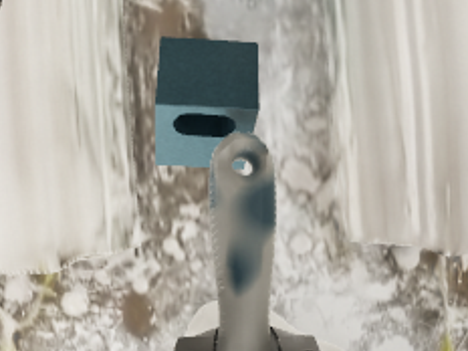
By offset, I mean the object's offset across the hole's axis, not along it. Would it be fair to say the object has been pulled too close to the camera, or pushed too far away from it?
pulled
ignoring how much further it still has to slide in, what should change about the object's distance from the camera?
make it farther
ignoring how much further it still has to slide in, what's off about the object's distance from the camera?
it's too close
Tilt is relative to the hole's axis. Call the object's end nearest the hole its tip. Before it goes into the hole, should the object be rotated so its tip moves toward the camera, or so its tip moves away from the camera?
It should be rotated so its tip moves away from the camera.
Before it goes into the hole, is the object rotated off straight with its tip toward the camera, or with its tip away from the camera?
It's rotated with its tip toward the camera.
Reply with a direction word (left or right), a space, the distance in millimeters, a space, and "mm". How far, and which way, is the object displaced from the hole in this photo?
right 15.3 mm
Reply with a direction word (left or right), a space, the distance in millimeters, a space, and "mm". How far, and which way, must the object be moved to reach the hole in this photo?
left 15.3 mm
